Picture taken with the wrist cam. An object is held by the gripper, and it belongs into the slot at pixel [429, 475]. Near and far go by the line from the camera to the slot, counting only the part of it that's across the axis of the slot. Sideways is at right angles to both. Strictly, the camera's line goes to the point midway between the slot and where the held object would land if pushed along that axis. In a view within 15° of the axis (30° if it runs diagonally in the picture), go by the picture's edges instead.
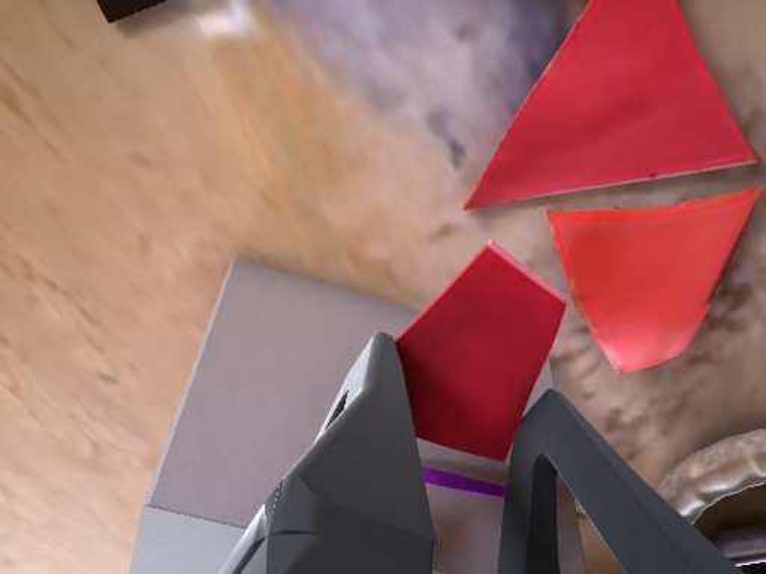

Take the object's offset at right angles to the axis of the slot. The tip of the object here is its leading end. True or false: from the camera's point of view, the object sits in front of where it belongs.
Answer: True
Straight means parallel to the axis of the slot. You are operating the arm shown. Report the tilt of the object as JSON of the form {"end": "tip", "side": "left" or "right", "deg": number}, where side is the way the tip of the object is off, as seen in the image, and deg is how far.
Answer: {"end": "tip", "side": "left", "deg": 5}
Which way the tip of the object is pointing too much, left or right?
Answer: It points too much to the left.
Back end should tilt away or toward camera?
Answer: toward
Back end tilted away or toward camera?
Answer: away
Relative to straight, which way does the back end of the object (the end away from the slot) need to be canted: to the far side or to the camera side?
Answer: Camera side
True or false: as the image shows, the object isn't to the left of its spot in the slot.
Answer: False
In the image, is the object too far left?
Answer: Yes
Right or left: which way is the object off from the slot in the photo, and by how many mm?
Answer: Left, 6.0 mm
